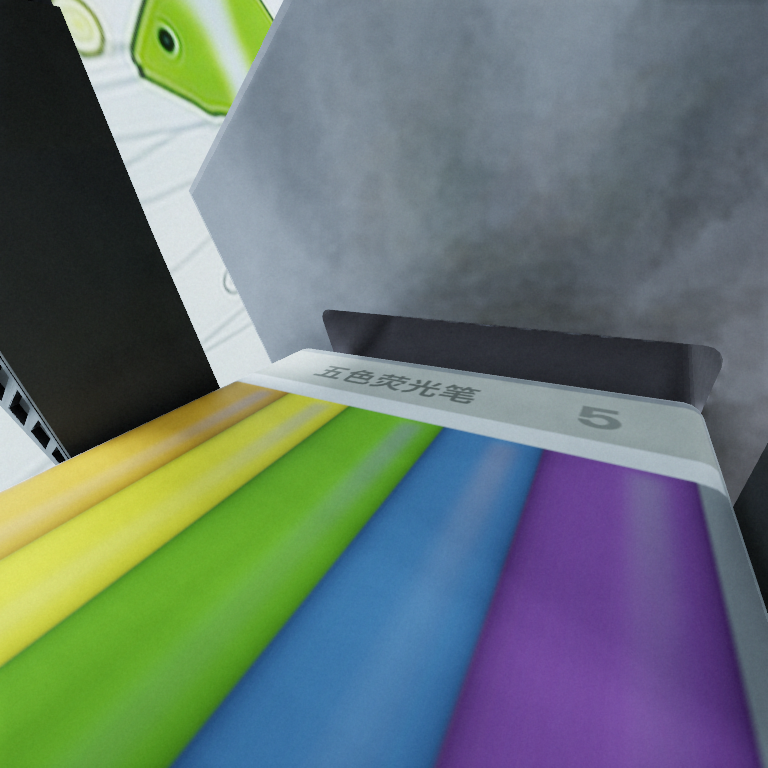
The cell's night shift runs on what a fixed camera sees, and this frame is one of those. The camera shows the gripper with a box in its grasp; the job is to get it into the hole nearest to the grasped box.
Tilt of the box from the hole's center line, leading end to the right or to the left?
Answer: right

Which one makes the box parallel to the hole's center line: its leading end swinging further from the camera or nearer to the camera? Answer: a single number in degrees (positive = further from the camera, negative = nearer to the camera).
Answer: -16

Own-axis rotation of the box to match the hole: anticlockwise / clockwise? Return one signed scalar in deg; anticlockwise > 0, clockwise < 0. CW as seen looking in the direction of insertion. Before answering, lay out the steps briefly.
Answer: Across its leading end, its midline runs from [310, 374] to [688, 444]
Matched to the hole, that would run from [310, 372] to [687, 447]
So it's rolled about 1° anticlockwise
Final answer: -1

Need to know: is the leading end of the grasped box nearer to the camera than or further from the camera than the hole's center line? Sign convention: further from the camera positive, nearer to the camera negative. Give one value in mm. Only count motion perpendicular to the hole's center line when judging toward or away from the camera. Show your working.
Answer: Leading end at [456, 401], hole at [477, 363]
Gap along the axis ≈ 14.0 mm
Pushed straight in, it lands at [476, 361]
Its miss has a component of 1.9 px nearer to the camera
Scale that way ≈ 3.23 px/mm
Offset = 1.9 / 3.23 = 0.6 mm
Final answer: -0.6
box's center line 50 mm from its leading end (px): [296, 590]
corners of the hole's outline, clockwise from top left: [318, 308], [730, 347], [689, 437], [340, 372]
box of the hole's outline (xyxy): [318, 308, 730, 437]
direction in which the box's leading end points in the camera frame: [0.50, -0.38, 0.78]
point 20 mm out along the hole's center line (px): [447, 424]
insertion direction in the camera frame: [0.46, -0.64, 0.62]
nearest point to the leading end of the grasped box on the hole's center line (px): [457, 404]
